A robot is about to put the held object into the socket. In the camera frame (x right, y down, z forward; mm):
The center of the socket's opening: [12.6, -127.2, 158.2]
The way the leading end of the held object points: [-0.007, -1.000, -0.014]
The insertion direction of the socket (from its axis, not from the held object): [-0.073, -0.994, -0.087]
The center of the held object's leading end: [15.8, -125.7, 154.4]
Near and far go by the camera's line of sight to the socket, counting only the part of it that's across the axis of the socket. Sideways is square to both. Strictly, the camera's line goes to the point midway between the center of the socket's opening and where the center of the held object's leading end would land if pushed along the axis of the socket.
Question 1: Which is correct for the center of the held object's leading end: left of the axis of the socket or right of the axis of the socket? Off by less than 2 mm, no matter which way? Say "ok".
Right

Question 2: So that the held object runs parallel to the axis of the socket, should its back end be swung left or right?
Right

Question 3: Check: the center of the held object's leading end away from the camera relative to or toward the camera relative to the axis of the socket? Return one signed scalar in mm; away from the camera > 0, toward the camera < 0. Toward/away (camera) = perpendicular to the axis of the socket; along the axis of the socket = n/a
-4
